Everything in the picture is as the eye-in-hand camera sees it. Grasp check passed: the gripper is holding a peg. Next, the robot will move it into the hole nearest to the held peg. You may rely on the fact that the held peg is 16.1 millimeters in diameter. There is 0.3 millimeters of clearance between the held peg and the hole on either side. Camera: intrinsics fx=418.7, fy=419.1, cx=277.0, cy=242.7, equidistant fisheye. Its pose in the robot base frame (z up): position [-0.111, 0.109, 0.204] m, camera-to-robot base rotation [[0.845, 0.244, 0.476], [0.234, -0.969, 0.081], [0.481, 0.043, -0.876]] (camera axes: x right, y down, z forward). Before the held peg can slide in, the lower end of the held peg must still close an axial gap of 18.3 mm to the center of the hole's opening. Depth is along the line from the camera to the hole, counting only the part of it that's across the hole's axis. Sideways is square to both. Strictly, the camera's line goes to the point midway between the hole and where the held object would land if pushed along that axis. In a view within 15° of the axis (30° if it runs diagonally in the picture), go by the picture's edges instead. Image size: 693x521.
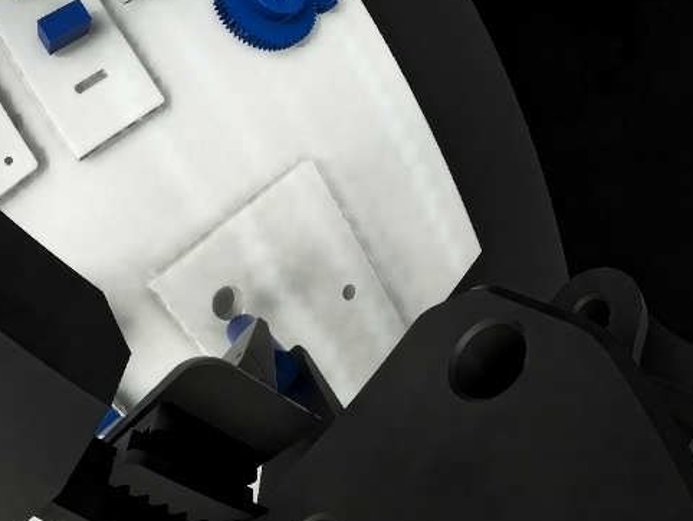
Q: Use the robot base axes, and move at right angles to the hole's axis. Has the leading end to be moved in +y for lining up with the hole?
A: Yes
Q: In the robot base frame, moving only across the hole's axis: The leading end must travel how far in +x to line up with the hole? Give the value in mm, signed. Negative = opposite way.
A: -2.0
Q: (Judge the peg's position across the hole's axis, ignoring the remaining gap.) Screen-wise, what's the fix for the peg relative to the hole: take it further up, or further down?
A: Take it further up on the screen.
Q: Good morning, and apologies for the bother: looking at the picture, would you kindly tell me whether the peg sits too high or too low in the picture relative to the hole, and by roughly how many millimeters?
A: Too low, by 8.4 mm
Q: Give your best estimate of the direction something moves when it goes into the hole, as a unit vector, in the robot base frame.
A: [0.00, 0.00, -1.00]
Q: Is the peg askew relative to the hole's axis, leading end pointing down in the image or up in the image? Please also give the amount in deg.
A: Up, 8 degrees
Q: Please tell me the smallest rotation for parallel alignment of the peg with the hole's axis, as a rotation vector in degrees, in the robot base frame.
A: [-6, 11, 0]
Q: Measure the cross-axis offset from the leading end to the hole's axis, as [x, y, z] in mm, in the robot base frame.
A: [-2.0, 9.2, 0.0]
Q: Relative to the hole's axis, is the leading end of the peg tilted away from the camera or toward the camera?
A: Away
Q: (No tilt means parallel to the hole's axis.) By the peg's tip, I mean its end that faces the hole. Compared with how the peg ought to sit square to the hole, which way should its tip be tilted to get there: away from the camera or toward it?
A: Toward it
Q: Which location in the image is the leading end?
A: (243, 331)
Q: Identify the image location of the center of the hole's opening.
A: (229, 303)
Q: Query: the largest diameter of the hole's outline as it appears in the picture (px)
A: 35 px
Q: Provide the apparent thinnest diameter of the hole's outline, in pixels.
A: 32 px
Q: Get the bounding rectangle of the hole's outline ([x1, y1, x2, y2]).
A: [212, 286, 244, 320]
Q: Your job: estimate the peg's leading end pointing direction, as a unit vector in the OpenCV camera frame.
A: [-0.29, -0.09, 0.95]
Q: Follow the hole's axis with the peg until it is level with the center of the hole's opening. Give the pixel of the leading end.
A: (228, 322)
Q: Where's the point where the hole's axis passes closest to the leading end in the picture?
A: (244, 310)
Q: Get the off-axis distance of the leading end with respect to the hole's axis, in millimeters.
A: 9.4 mm
